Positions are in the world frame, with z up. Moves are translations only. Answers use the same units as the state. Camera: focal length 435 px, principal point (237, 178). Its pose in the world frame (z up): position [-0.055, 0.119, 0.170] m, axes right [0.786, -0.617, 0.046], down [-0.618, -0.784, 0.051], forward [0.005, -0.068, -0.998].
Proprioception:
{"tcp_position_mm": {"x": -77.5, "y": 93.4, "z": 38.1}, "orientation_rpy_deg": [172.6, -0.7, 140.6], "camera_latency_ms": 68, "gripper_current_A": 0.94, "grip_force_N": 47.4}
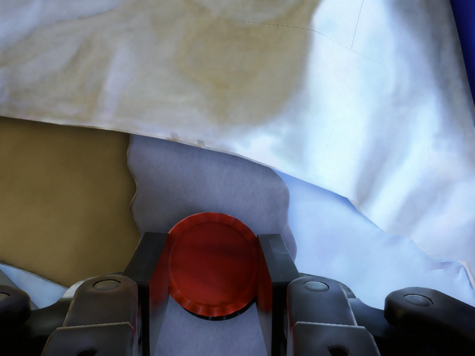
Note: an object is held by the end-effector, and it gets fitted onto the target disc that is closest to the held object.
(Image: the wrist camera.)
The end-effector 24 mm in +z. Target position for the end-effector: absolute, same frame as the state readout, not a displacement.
{"x": -77.5, "y": 93.4, "z": 62.1}
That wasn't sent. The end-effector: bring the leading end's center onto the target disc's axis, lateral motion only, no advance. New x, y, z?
{"x": -79.0, "y": 88.3, "z": 38.1}
